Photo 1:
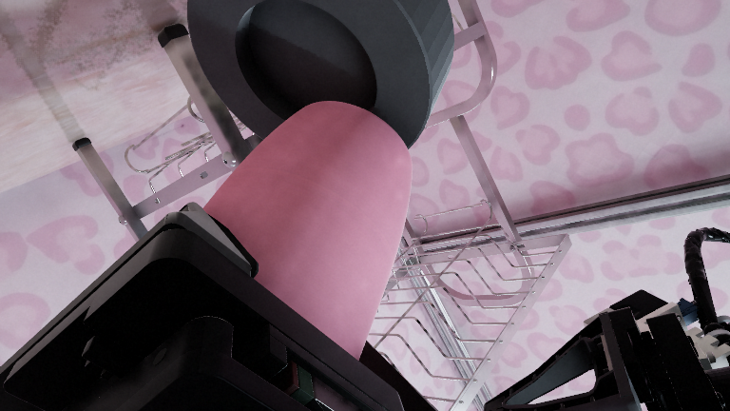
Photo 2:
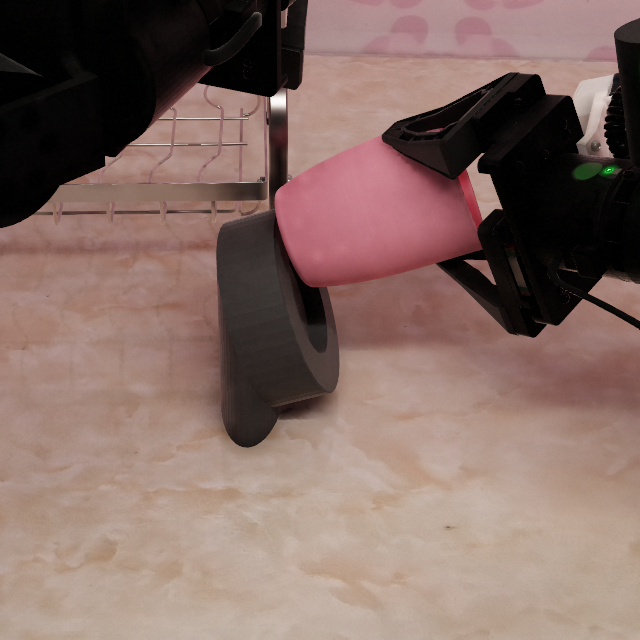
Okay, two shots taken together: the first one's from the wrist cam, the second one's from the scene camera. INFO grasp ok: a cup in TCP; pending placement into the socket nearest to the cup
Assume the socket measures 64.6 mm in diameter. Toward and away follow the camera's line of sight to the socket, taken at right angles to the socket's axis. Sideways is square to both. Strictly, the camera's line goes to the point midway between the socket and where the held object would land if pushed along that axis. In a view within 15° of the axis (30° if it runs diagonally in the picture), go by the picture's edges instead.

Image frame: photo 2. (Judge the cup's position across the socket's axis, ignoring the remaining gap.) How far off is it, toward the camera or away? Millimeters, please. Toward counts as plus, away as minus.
+17.2 mm

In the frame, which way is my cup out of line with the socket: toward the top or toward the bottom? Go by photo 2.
top

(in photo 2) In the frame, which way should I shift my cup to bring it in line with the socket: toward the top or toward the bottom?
bottom

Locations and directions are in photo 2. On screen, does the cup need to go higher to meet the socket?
No

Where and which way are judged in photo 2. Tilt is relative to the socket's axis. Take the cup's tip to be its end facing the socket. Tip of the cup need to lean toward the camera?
No

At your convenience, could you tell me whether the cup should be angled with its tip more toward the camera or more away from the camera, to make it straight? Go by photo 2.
Away

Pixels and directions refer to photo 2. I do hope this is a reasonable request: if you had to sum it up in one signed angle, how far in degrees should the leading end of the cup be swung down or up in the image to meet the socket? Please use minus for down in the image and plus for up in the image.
+4°

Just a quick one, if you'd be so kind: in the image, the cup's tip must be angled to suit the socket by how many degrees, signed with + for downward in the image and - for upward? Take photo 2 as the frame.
-4°

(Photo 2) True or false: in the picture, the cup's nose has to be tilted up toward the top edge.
True
